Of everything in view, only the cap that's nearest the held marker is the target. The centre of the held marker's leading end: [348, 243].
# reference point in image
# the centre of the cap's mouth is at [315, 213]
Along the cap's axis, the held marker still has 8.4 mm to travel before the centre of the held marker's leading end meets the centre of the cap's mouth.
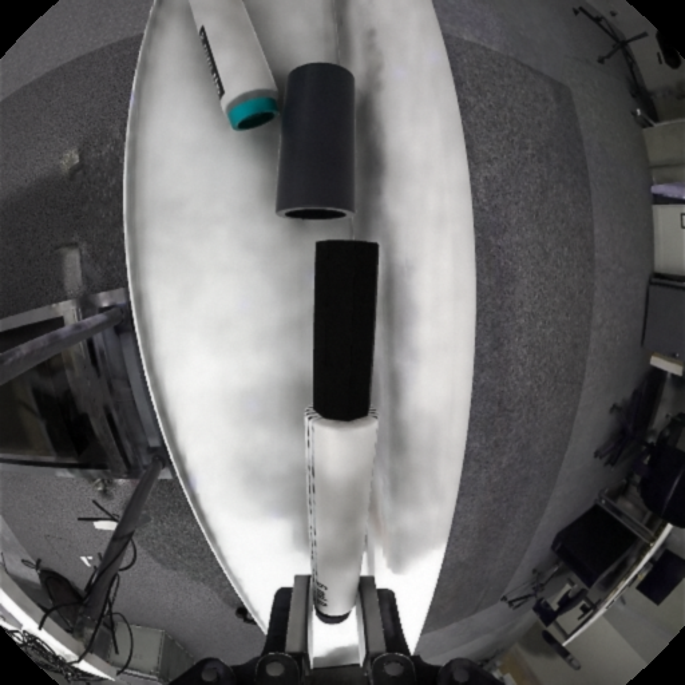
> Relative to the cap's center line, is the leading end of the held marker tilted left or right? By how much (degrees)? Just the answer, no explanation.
1° right

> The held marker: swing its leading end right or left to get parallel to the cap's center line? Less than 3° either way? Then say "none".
none

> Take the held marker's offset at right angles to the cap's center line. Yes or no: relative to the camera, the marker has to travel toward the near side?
No
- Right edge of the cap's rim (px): [346, 213]
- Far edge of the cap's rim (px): [316, 218]
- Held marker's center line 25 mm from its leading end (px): [343, 356]
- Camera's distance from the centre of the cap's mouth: 7.8 cm
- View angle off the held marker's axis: 85°
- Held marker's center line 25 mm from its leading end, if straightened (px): [345, 356]
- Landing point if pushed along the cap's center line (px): [348, 205]
